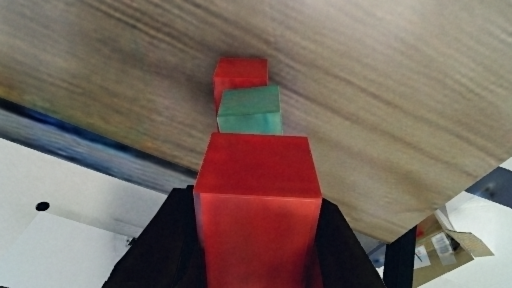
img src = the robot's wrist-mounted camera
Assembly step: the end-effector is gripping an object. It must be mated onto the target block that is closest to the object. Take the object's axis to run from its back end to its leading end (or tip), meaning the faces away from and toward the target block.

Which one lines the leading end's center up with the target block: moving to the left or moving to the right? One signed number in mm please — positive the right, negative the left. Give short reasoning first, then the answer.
Leading end at (256,204), target block at (255,163)
Gap along the axis ≈ 41.6 mm
Pushed straight on, it lands at (259,139)
Its miss has a component of 2.2 px to the right
Scale that way ≈ 1.97 px/mm
Offset = 2.2 / 1.97 = 1.1 mm
So: -1.1

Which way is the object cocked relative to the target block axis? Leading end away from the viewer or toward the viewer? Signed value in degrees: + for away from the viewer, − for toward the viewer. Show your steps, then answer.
If it were straight, the object would be seen about 49° from end-on
It's seen about 42° from end-on
Its back end leans 49 - 42 = 7° toward the viewer, so its leading end points away from the viewer
So: 7

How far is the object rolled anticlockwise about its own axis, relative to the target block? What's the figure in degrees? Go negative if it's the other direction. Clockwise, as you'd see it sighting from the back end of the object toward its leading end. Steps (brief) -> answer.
Across its leading end, its midline runs from (215,203) to (297,206)
Matched to the target block, that would run from (215,207) to (298,201)
So it's rolled about 9° clockwise
So: -9

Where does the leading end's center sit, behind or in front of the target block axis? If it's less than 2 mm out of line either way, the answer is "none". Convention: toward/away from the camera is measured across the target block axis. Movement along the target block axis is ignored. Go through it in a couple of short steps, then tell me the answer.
Leading end at (256,204), target block at (255,163)
Gap along the axis ≈ 41.6 mm
Pushed straight on, it lands at (259,139)
Its miss has a component of 24.0 px toward the viewer
Scale that way ≈ 1.54 px/mm
Offset = 24.0 / 1.54 = 15.6 mm
So: In front
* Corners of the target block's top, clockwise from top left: (215,117), (281,111), (288,200), (236,203)
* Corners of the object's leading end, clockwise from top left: (211,131), (307,135), (290,260), (217,257)
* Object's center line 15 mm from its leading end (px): (255,236)
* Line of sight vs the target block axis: 41°
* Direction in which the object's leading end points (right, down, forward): [0.03, -0.49, 0.87]
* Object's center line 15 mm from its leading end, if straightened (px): (255,239)
